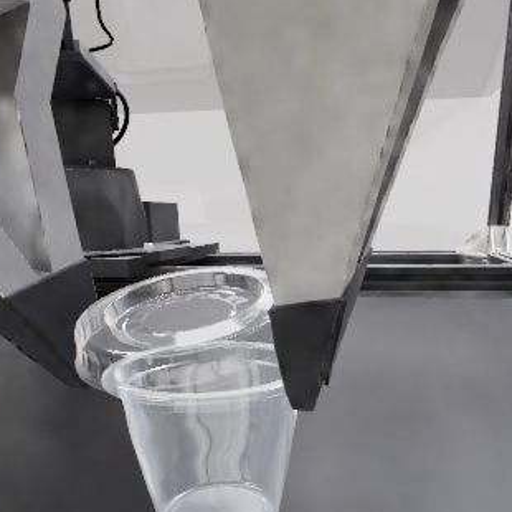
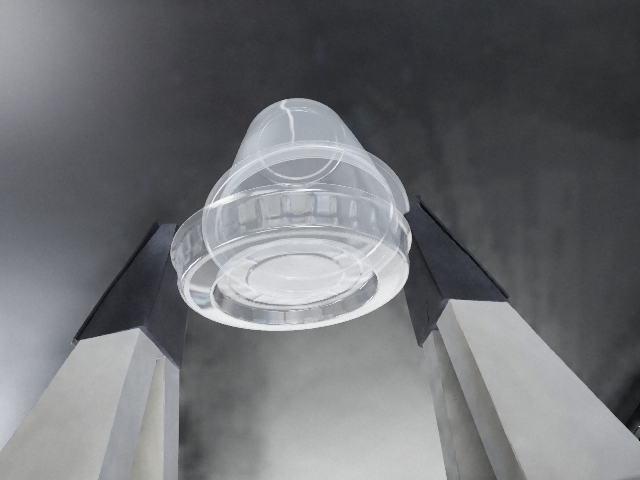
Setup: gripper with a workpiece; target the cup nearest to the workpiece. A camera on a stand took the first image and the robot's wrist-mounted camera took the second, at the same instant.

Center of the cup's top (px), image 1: (210, 363)
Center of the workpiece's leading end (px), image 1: (192, 335)
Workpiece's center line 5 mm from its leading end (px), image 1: (187, 313)
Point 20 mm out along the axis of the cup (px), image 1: (203, 265)
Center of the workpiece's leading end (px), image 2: (293, 257)
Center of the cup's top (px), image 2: (308, 234)
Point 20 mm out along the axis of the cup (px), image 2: (318, 311)
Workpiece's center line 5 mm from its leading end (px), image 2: (295, 280)
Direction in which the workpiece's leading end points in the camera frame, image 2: [-0.10, -0.84, 0.53]
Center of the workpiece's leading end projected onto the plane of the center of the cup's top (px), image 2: (292, 237)
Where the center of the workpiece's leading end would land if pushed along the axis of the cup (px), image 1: (195, 362)

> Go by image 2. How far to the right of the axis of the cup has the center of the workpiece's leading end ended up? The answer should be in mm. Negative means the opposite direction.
-3

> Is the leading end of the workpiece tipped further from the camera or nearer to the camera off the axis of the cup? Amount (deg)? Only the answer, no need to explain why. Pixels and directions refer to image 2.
Nearer, 14°

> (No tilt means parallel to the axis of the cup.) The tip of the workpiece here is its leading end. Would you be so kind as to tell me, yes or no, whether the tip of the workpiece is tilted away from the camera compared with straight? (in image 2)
No

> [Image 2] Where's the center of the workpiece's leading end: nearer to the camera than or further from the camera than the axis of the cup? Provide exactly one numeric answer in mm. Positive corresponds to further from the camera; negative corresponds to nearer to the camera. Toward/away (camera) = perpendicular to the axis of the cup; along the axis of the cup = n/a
0

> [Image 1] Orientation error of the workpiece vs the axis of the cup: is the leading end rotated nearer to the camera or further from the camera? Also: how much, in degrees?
Further, 12°

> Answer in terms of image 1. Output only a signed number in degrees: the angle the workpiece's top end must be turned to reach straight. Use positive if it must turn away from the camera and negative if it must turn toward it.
12
